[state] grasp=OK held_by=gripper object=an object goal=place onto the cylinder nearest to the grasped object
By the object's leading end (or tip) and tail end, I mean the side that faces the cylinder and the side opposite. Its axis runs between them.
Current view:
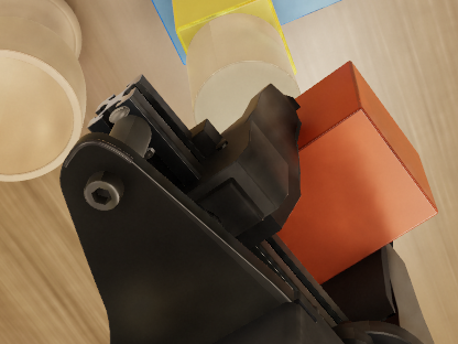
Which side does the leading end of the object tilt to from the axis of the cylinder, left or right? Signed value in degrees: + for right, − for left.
+6
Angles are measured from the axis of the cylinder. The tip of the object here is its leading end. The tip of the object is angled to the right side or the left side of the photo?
It is angled to the right side.
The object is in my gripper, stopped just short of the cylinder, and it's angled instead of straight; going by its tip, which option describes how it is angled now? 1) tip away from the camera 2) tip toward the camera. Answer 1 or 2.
1
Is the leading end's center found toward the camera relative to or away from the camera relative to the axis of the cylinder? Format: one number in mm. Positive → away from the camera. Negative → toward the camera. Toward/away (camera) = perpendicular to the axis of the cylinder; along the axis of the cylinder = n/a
+2.8
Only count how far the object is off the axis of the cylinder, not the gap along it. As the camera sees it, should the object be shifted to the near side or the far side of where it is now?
the near side
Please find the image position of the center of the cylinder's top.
(248,109)
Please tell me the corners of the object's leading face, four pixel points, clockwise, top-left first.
(148,199), (349,59), (420,154), (221,281)
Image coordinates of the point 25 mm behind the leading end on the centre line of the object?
(282,227)
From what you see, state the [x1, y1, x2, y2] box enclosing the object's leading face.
[148, 59, 420, 281]
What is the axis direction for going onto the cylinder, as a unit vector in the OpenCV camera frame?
[-0.10, -0.57, 0.82]
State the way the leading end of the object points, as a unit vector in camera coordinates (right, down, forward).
[0.06, -0.42, 0.90]
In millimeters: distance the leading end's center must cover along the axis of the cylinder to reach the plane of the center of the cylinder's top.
29.7 mm
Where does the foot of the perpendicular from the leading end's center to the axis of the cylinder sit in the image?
(263,172)
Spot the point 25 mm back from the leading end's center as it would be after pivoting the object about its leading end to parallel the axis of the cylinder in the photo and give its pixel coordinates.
(299,243)
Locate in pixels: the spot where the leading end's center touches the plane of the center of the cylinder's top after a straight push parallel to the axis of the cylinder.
(264,114)
